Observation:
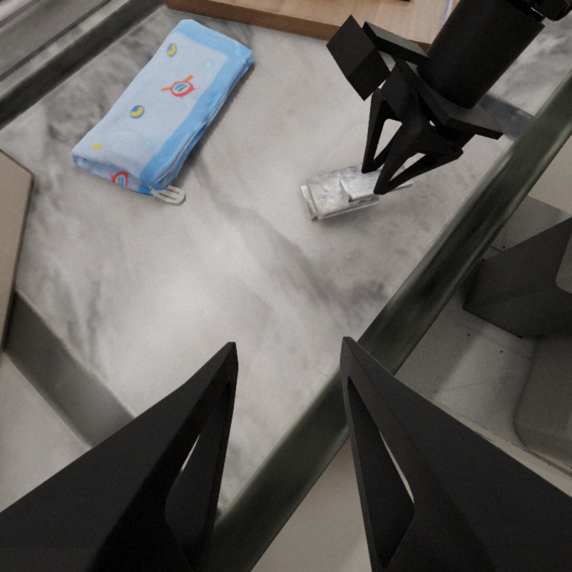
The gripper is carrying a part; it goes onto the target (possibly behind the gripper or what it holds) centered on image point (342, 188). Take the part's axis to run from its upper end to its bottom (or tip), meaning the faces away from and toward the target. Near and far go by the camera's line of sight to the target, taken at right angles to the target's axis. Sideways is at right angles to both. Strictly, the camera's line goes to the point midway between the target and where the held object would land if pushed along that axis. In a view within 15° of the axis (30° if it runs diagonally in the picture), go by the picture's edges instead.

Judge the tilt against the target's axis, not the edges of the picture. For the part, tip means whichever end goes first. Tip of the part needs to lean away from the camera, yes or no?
Yes
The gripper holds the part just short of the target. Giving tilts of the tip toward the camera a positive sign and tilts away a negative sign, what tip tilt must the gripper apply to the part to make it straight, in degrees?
-8.4°
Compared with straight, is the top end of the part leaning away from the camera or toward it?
Away
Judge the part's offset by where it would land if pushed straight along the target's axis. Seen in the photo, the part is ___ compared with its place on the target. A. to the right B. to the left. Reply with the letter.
A
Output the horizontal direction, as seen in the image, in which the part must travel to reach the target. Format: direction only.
left
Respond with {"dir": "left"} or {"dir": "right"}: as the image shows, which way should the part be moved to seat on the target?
{"dir": "left"}
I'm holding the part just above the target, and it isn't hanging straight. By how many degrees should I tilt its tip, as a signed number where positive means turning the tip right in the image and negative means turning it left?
-6.3°
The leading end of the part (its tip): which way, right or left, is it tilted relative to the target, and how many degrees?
Right, 6.3°
